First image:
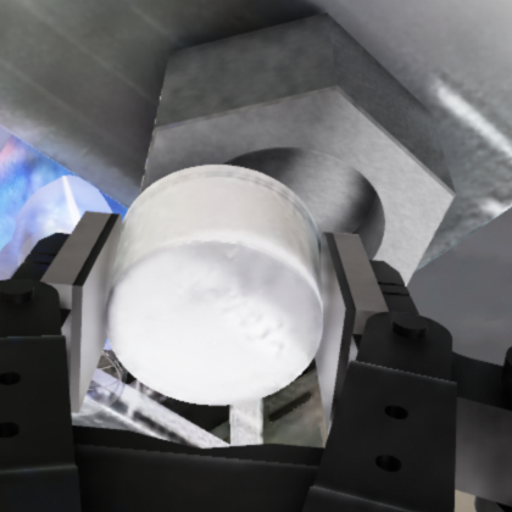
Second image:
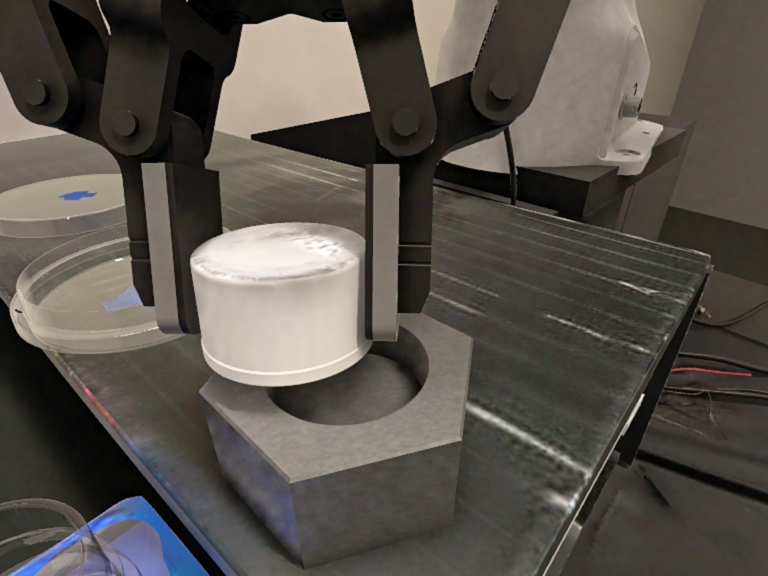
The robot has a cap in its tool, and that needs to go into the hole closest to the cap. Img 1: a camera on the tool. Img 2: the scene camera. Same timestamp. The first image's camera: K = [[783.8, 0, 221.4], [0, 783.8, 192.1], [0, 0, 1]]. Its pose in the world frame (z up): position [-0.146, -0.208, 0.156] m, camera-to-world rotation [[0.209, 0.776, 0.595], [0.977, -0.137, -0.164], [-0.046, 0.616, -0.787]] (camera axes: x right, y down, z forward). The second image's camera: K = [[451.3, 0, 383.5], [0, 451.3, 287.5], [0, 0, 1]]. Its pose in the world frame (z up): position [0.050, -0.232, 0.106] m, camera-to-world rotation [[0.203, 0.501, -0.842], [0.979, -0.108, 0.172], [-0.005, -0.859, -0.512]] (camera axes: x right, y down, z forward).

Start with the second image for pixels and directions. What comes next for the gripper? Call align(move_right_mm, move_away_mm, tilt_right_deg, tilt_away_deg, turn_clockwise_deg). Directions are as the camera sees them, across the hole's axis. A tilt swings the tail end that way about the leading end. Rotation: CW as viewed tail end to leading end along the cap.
align(12.8, -2.8, -1, -6, 0)
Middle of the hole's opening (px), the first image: (283, 229)
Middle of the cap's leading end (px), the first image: (219, 251)
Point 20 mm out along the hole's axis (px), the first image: (285, 298)
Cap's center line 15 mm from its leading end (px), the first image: (215, 299)
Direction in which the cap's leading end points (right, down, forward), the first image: [0.04, -0.53, 0.85]
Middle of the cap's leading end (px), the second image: (291, 336)
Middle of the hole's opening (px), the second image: (346, 361)
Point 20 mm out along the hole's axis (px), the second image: (342, 294)
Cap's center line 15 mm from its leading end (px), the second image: (286, 280)
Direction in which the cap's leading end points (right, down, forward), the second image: [0.00, 0.91, 0.42]
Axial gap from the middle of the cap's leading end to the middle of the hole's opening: 8 mm
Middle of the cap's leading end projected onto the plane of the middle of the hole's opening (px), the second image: (295, 360)
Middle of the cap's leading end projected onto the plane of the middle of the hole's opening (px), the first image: (221, 226)
